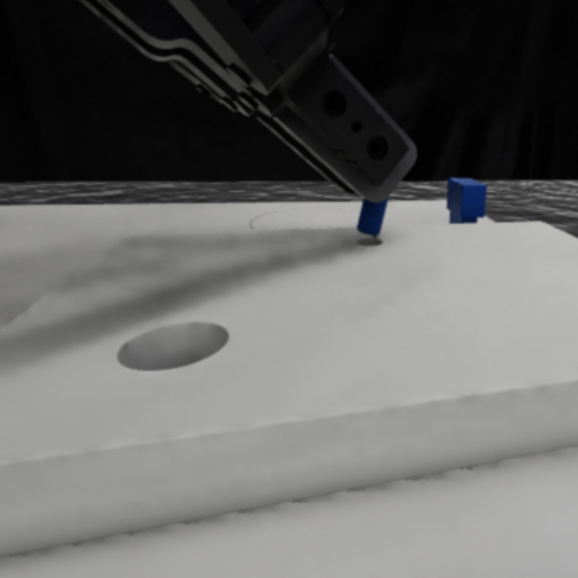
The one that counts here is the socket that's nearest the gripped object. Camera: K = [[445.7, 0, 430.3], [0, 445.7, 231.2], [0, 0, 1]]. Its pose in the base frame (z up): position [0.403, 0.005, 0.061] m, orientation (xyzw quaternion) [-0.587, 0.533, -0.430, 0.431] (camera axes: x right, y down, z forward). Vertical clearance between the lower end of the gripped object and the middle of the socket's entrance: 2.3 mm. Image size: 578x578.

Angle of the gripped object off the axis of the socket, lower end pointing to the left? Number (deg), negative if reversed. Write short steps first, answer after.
Lower end at (368,231)
10 mm back along its center line: (375,202)
If it were straight, that would be at (368,202)
The difference has a component of 6.8 px to the right
At about 3.11 px/mm, that's 6.8 / 3.11 = 2.2 mm
Its back end leans asin(2.2 / 10) = 13° that way, so its lower end points to the left
Answer: +13
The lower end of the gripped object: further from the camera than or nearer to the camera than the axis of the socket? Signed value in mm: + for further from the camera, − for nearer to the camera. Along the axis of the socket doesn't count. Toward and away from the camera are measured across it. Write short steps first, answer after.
Lower end at (368,231), socket at (368,241)
Gap along the axis ≈ 2.3 mm
Pushed straight in, it lands at (367,238)
Its miss has a component of 3.0 px further from the camera
Scale that way ≈ 0.86 px/mm
Offset = 3.0 / 0.86 = 3.5 mm
Answer: +3.5
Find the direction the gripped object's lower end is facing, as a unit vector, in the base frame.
[-0.07, 0.21, -0.98]
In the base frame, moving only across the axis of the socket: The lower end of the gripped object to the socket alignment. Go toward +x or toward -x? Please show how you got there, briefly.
Move to the right ≈ 0.2 mm, along [0.19, -0.98, 0.00]
Move further from the camera ≈ -3.5 mm, along [0.98, 0.19, 0.00]
x: 0.2 × 0.19 + -3.5 × 0.98 = -3.4 mm
Answer: -x
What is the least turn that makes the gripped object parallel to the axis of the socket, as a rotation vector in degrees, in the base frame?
[-12, -4, 0]
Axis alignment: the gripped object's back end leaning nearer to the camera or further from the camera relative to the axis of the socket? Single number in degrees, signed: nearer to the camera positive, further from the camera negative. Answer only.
-2
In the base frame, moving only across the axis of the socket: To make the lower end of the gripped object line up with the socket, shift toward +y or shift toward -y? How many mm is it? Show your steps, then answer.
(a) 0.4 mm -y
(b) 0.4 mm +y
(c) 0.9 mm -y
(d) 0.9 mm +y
Move to the right ≈ 0.2 mm, along [0.19, -0.98, 0.00]
Move further from the camera ≈ -3.5 mm, along [0.98, 0.19, 0.00]
y: 0.2 × -0.98 + -3.5 × 0.19 = -0.9 mm
Answer: c
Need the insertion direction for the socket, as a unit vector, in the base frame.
[0.00, 0.00, -1.00]
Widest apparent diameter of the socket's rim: 27 px
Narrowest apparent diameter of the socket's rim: 8 px
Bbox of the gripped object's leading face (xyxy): [356, 228, 379, 235]
